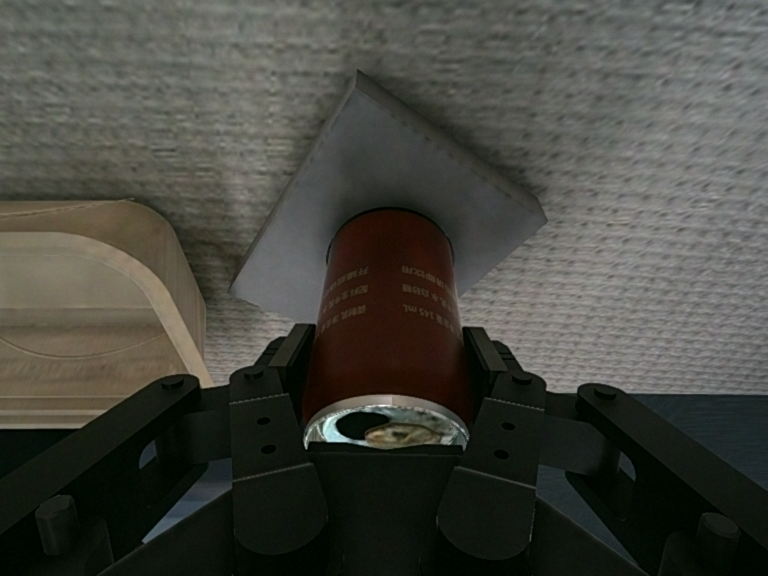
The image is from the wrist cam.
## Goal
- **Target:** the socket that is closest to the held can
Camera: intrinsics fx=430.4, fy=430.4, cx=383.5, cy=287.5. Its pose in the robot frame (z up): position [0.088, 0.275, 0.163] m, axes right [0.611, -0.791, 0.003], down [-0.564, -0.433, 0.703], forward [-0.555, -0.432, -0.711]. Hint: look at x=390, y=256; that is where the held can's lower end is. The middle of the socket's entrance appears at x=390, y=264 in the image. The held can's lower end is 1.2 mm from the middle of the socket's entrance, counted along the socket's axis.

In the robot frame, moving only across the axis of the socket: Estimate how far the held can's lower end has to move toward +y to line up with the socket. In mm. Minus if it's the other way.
-3.5

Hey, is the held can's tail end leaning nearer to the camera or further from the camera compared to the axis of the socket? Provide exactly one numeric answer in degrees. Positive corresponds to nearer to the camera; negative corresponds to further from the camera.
1

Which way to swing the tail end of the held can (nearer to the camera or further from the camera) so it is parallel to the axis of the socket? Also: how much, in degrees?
Further, 1 degree

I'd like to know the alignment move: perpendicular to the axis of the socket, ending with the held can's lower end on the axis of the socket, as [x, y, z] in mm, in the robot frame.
[-4.4, -3.5, 0.0]

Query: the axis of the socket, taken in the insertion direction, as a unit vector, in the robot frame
[0.00, 0.00, -1.00]

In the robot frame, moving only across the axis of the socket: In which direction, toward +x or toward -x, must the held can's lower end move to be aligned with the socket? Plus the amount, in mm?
-x, 4.4 mm

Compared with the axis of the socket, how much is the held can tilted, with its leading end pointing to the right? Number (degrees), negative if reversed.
1

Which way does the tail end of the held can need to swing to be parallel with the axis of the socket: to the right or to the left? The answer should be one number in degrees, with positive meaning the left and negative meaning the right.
-1

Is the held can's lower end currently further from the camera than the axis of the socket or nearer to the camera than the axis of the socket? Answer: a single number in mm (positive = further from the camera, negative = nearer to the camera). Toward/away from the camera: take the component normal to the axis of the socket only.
-5.6

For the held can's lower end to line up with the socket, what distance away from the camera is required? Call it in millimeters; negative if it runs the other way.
5.6

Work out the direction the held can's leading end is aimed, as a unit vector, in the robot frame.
[0.00, -0.03, -1.00]
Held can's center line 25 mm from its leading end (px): x=389, y=297
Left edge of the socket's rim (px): x=326, y=266
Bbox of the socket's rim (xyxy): [326, 211, 454, 307]
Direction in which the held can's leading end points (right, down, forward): [0.02, -0.69, 0.72]
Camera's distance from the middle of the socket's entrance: 19.3 cm
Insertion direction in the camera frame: [0.00, -0.70, 0.71]
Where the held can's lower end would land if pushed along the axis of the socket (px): x=390, y=255
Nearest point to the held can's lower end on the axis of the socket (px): x=390, y=266
